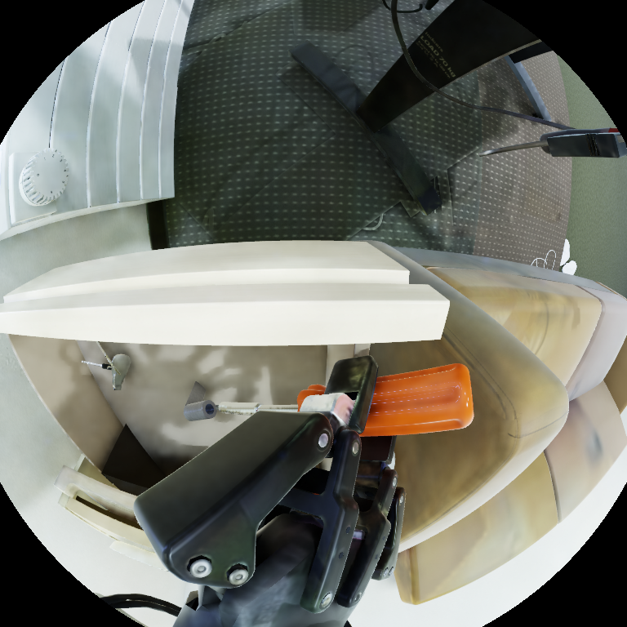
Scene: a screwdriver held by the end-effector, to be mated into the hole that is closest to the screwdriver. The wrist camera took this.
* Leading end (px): [215, 406]
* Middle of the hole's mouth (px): [209, 409]
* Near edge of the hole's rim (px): [205, 410]
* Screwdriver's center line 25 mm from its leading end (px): [231, 408]
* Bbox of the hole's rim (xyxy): [205, 403, 213, 414]
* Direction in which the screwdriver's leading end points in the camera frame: [-0.80, 0.24, 0.55]
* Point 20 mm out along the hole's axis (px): [223, 406]
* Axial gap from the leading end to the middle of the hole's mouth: 13.9 mm
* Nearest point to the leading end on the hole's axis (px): [219, 407]
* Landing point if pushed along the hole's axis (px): [206, 408]

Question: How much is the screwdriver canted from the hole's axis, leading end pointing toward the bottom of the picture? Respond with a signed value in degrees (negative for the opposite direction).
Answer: -8.3

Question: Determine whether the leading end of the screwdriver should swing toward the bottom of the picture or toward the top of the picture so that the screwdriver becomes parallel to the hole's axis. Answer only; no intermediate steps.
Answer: Down

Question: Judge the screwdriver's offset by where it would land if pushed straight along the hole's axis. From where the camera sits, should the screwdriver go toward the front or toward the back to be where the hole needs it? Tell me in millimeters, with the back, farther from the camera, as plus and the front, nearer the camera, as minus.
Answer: +4.0 mm

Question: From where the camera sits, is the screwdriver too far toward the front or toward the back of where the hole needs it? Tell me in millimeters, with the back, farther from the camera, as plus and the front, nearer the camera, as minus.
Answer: -4.0 mm

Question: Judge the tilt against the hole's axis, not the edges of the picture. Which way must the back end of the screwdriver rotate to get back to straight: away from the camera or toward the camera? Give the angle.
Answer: Away from the camera, 9.7°
